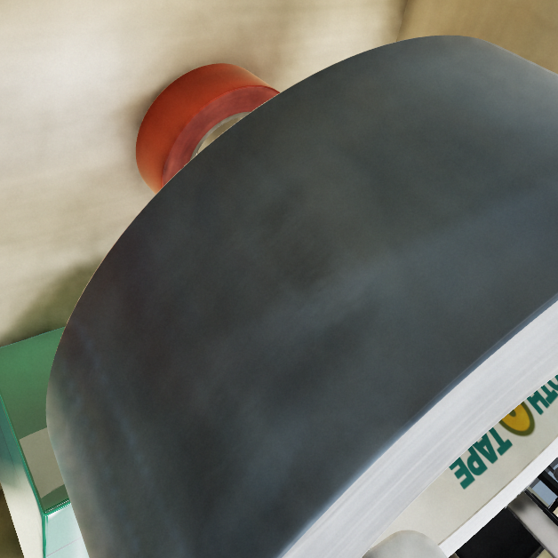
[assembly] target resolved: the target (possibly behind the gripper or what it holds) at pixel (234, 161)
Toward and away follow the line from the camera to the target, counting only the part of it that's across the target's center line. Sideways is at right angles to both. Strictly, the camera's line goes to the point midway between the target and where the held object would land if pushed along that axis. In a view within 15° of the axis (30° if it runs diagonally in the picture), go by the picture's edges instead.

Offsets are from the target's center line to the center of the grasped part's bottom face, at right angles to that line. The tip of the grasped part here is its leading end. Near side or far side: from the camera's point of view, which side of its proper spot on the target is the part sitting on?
Near side
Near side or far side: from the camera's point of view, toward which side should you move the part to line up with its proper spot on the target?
Far side
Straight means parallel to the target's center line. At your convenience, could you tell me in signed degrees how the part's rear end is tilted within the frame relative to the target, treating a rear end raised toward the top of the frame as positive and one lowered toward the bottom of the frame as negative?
-4°
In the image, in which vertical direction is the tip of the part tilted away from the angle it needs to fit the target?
Up
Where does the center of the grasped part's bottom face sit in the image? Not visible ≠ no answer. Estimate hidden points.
[334, 303]
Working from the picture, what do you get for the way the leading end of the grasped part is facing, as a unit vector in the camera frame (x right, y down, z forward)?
[-0.52, -0.56, 0.65]
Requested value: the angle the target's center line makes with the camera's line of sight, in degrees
46 degrees
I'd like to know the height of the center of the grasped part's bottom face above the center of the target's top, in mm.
61.9 mm
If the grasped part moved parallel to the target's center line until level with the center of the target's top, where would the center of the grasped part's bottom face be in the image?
[206, 179]
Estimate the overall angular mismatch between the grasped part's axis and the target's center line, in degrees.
4 degrees
